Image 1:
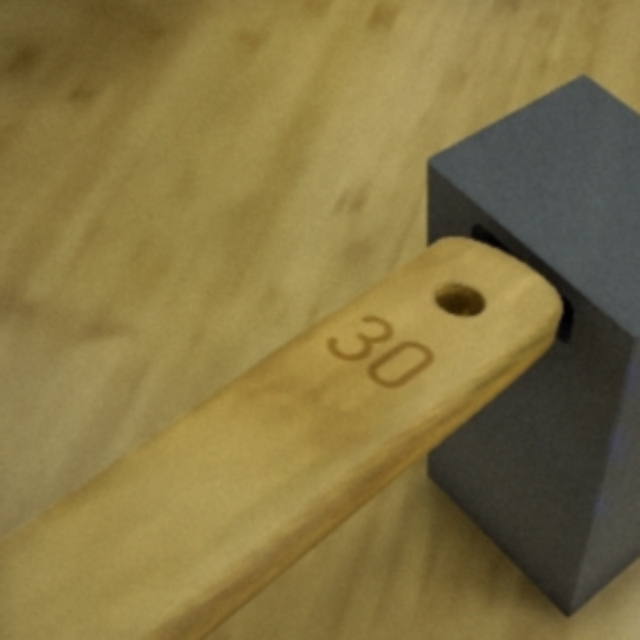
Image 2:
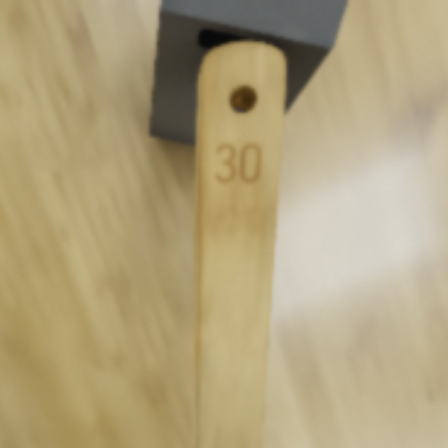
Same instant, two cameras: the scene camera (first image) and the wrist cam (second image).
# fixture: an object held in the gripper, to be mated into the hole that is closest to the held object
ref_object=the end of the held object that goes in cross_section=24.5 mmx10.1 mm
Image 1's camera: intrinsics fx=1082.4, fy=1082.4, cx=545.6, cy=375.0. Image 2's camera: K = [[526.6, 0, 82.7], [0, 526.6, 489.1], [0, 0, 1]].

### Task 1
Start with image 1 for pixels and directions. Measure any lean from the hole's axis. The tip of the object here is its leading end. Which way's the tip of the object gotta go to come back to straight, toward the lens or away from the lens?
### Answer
Toward
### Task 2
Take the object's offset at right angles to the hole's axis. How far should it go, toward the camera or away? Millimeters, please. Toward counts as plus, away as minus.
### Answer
-4 mm
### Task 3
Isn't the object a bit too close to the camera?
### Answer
Yes
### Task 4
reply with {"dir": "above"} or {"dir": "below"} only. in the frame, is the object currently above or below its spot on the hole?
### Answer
{"dir": "above"}
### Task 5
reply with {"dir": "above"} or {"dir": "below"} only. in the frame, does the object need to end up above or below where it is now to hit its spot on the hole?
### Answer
{"dir": "below"}
